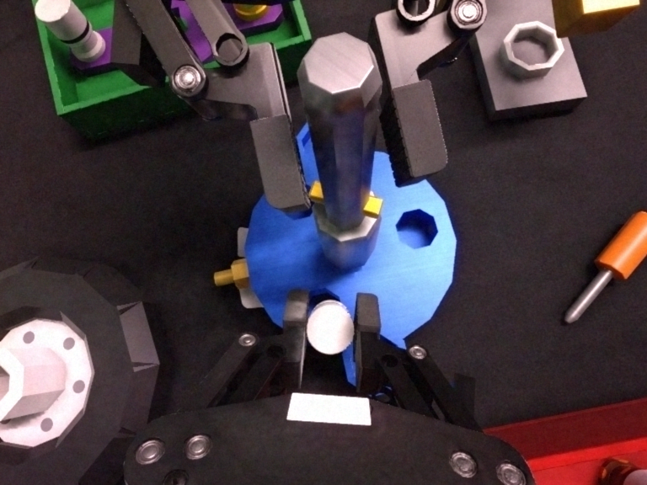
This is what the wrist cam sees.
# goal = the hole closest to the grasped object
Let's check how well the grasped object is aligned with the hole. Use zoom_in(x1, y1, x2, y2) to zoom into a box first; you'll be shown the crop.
zoom_in(260, 250, 390, 380)
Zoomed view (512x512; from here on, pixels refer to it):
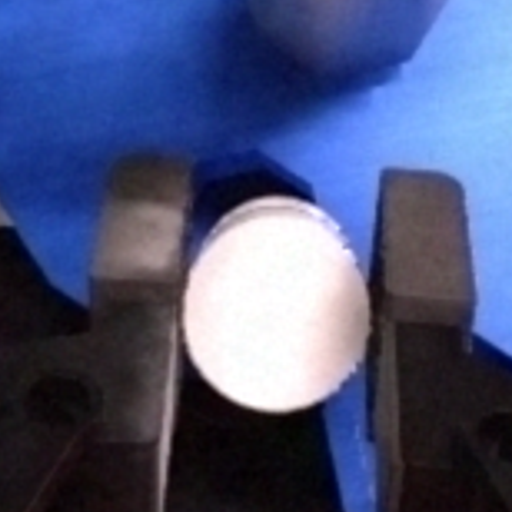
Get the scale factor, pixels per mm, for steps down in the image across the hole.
8.7
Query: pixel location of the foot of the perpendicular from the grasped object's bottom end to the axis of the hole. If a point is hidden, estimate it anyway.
(239, 232)
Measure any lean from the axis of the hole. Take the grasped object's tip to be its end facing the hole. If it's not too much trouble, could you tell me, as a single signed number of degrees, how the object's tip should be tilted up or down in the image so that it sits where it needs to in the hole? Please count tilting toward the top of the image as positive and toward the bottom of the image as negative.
-9°
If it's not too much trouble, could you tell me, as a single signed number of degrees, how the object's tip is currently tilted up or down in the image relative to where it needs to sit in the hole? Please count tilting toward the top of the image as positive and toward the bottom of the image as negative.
+9°
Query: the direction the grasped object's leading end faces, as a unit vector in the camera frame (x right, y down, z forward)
[0.02, 0.08, 1.00]
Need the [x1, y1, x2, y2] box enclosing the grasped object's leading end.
[197, 196, 356, 357]
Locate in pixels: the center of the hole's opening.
(240, 234)
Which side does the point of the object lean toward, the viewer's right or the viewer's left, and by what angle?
The viewer's left, 3°
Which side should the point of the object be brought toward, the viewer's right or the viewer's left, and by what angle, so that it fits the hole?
The viewer's right, 3°
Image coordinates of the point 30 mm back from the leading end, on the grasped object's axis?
(276, 312)
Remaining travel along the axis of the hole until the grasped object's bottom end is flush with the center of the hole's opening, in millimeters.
Unclear when looking along the axis: probably 0 to 11 mm. A side view would settle it.
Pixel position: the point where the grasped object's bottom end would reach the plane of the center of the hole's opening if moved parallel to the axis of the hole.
(278, 278)
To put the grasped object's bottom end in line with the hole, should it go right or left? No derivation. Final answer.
Left
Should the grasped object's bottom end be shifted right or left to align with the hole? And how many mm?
Left, 4.3 mm
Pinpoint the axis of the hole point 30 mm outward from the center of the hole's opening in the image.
(216, 210)
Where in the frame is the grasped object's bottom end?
(276, 276)
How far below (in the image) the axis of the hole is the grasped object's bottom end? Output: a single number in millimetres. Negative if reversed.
5.0
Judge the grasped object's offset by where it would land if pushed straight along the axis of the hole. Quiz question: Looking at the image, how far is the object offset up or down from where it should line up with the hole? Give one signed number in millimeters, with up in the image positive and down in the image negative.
-5.0 mm
